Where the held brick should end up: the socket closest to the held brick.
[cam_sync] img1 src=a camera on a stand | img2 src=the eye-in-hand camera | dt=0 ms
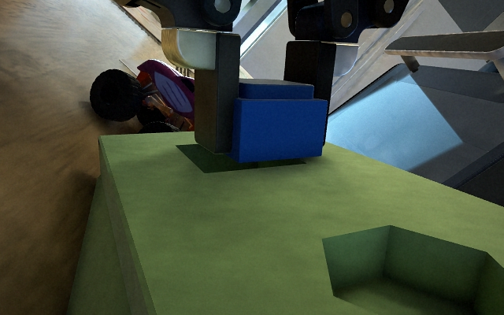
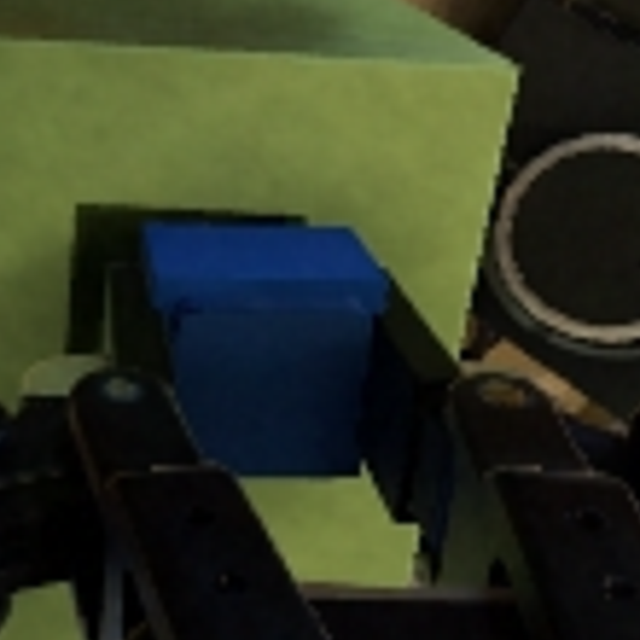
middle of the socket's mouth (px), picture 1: [236, 153]
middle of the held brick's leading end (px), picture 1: [259, 147]
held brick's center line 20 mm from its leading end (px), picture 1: [263, 92]
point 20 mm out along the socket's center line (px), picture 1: [238, 97]
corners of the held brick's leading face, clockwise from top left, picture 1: [202, 140], [274, 136], [322, 156], [238, 163]
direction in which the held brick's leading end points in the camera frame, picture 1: [-0.06, 0.96, 0.26]
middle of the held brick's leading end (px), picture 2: [238, 320]
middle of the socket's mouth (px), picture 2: [180, 315]
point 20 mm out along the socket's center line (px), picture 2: [194, 376]
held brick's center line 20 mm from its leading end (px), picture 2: [262, 383]
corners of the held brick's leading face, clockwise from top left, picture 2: [142, 223], [352, 226], [328, 410], [132, 407]
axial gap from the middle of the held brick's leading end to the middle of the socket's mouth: 1 mm
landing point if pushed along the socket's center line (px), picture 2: [237, 315]
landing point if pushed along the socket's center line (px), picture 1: [259, 151]
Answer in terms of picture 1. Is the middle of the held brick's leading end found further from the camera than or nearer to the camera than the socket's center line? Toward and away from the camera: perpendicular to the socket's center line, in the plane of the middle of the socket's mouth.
further
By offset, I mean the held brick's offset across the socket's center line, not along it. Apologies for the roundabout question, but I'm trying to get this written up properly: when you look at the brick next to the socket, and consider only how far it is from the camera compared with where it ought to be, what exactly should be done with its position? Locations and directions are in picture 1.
Move it closer to the camera
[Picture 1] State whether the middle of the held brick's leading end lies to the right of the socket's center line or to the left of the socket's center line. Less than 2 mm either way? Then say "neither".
right
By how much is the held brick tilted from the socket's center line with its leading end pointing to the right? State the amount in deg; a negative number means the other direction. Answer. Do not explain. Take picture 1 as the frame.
-1
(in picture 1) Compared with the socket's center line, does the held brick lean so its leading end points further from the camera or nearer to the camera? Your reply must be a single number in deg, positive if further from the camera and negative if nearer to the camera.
0
